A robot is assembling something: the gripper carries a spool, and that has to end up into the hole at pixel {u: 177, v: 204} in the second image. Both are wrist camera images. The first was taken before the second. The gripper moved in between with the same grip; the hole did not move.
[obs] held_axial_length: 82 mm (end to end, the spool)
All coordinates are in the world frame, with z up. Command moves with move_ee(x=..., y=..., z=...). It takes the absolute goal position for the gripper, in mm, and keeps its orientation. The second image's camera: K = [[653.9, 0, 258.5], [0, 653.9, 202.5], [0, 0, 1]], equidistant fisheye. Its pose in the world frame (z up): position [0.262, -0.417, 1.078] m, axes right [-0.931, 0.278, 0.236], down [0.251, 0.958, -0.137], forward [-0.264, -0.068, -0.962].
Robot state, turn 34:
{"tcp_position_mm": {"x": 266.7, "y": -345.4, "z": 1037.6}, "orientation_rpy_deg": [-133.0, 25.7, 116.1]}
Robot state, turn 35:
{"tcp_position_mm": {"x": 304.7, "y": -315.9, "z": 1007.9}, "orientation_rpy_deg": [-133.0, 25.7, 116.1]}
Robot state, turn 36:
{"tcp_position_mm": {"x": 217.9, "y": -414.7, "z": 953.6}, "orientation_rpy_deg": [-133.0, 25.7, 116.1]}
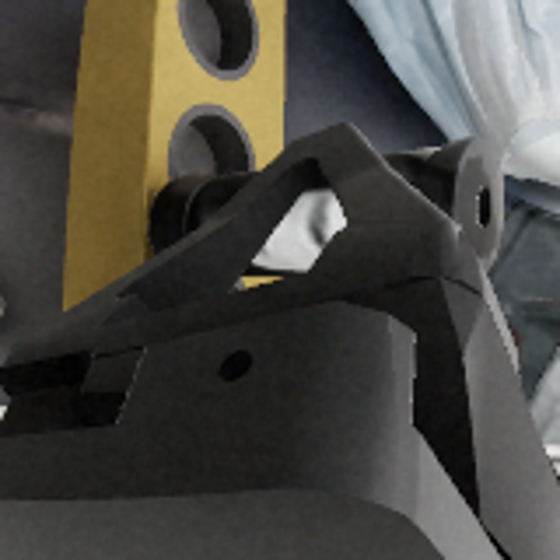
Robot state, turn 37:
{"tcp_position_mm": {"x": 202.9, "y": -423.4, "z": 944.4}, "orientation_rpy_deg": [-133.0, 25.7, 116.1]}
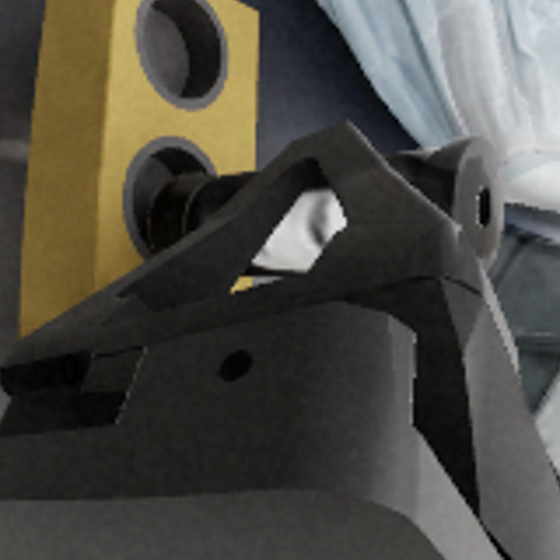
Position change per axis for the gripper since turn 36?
{"x": -15.0, "y": -8.7, "z": -9.2}

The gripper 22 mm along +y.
move_ee(x=202.9, y=-401.4, z=944.4)
